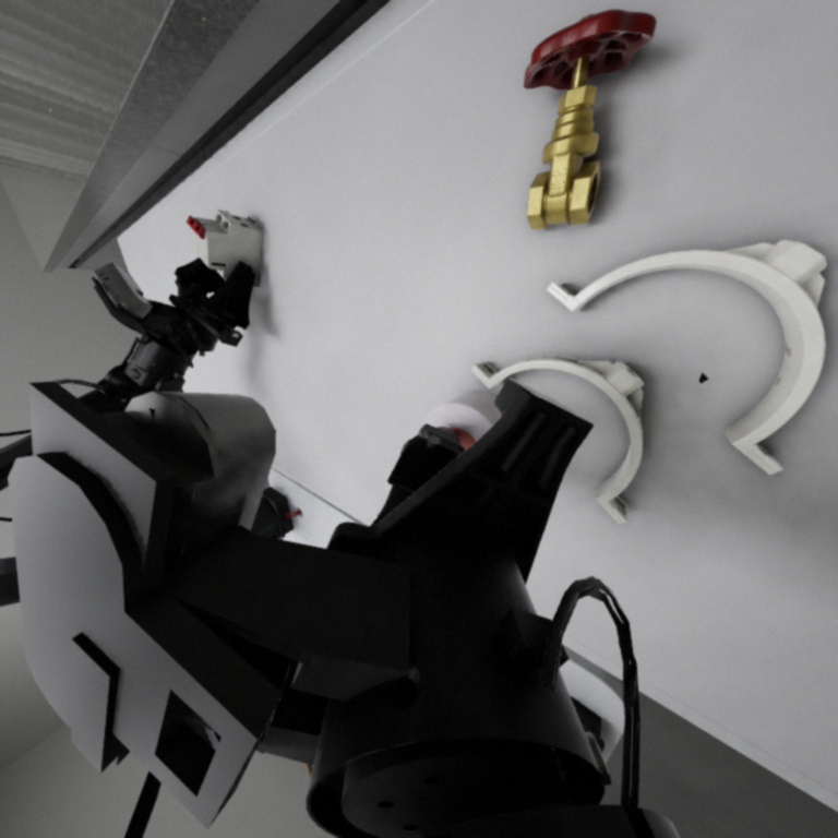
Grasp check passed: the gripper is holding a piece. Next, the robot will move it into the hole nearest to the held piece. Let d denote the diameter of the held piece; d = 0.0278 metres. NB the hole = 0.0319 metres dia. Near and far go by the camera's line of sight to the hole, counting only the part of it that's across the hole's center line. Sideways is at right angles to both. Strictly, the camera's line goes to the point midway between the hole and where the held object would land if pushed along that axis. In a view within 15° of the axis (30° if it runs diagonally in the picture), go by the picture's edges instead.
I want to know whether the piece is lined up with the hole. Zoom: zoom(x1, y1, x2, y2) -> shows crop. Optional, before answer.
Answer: zoom(380, 380, 490, 490)
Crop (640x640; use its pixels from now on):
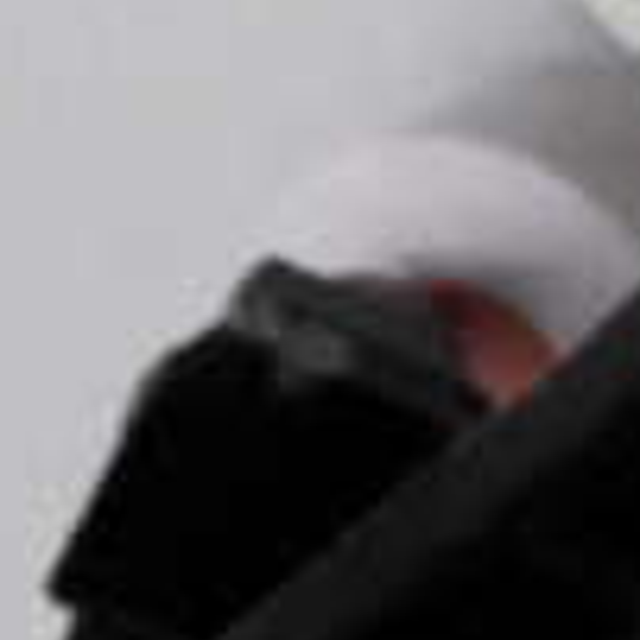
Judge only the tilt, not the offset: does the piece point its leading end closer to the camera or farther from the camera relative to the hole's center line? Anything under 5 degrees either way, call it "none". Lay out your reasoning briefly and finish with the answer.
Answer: If it were straight, the piece would be seen about 40° from end-on
It's seen about 24° from end-on
Its tail end leans 40 - 24 = 16° closer to the camera, so its leading end points farther from the camera
So: Farther
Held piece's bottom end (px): [368, 373]
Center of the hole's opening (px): [453, 401]
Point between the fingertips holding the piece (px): [257, 435]
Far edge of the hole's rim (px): [381, 452]
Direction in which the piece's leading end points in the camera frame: [0.41, -0.14, 0.90]
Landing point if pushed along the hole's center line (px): [410, 344]
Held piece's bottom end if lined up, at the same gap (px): [412, 433]
